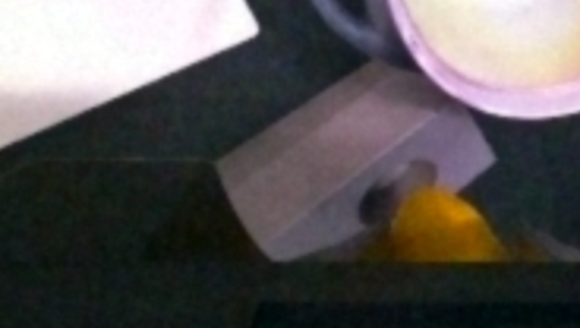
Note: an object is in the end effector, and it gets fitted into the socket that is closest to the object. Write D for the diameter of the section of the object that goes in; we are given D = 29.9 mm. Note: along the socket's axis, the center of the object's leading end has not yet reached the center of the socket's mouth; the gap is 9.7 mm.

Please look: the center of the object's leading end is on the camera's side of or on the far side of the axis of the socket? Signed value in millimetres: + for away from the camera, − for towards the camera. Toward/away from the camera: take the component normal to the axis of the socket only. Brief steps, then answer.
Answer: Leading end at (420, 191), socket at (399, 193)
Gap along the axis ≈ 9.7 mm
Pushed straight in, it lands at (407, 168)
Its miss has a component of 15.9 px towards the camera
Scale that way ≈ 1.54 px/mm
Offset = 15.9 / 1.54 = 10.3 mm
So: -10.3
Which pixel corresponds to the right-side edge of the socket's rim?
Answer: (437, 167)
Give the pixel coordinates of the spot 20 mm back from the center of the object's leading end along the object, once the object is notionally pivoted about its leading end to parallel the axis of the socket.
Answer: (452, 246)
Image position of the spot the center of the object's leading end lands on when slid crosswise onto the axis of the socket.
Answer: (411, 216)
